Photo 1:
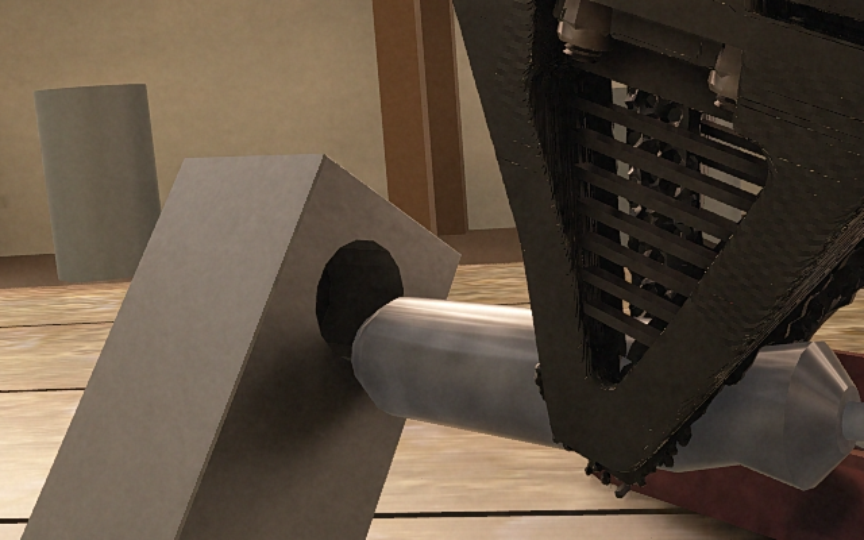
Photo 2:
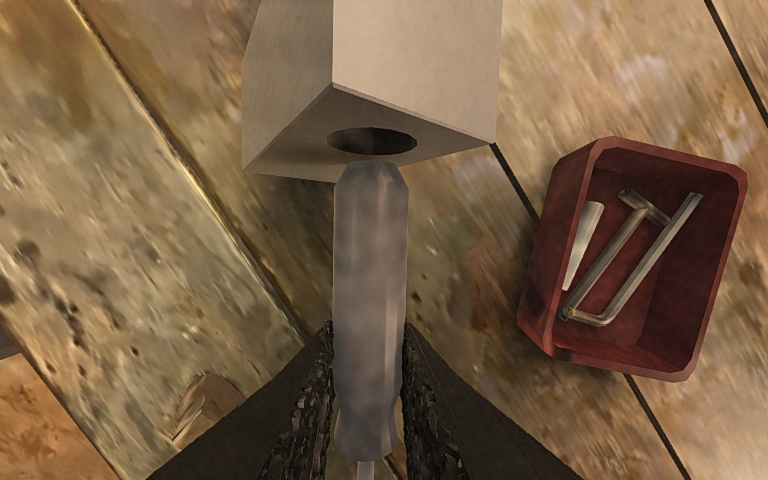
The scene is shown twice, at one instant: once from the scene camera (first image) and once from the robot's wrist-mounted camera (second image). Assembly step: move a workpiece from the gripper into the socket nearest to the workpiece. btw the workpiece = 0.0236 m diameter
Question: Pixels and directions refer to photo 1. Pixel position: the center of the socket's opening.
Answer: (361, 300)

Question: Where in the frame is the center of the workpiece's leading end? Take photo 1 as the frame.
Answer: (376, 351)

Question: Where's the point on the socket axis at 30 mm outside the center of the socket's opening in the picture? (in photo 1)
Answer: (474, 312)

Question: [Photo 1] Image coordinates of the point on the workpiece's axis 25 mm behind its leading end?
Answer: (470, 365)

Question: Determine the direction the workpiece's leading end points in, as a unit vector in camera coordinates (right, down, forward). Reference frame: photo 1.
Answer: [-0.75, -0.05, 0.66]

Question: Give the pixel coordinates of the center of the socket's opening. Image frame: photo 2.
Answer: (372, 143)

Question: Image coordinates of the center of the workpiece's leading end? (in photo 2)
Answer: (372, 163)

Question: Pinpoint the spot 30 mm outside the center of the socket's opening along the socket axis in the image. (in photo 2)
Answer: (369, 250)

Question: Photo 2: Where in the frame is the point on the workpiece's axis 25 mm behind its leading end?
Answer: (370, 241)

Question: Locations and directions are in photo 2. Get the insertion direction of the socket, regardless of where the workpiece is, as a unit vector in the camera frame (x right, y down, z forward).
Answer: [0.03, -1.00, -0.06]

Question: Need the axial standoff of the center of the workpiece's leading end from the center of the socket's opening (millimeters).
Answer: 3.0 mm

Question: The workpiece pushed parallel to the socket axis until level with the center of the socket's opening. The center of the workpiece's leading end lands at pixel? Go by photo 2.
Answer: (372, 153)

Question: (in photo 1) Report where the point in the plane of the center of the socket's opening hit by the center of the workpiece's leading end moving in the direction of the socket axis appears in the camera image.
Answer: (365, 350)

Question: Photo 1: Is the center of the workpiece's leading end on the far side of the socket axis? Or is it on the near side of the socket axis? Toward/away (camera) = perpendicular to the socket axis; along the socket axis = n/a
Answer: Far side

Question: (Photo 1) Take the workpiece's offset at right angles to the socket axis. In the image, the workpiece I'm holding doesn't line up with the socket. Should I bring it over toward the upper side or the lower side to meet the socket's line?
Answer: upper

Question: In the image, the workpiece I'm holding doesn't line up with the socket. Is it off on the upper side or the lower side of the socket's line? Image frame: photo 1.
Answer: lower

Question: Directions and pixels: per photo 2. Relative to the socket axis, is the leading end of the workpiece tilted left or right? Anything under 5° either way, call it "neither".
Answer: neither
